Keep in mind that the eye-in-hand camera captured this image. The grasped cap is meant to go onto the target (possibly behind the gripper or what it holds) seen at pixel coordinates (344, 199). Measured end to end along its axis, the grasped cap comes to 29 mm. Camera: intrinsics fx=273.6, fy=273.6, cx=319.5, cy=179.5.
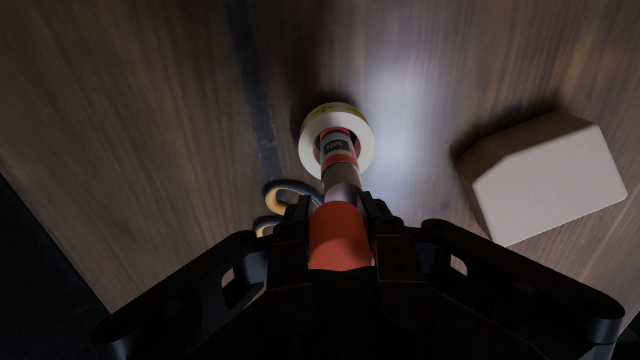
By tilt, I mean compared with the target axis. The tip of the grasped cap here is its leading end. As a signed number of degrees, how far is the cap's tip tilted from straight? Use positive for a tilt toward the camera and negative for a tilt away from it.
-4°

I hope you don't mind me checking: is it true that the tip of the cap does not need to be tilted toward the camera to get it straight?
No

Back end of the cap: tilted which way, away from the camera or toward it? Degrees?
Toward the camera, 4°

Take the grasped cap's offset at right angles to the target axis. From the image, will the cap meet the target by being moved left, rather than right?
No

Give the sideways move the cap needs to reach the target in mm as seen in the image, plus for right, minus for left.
+6 mm

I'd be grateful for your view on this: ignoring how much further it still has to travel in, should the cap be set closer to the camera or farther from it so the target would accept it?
farther

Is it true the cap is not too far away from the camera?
Yes

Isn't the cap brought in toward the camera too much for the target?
Yes
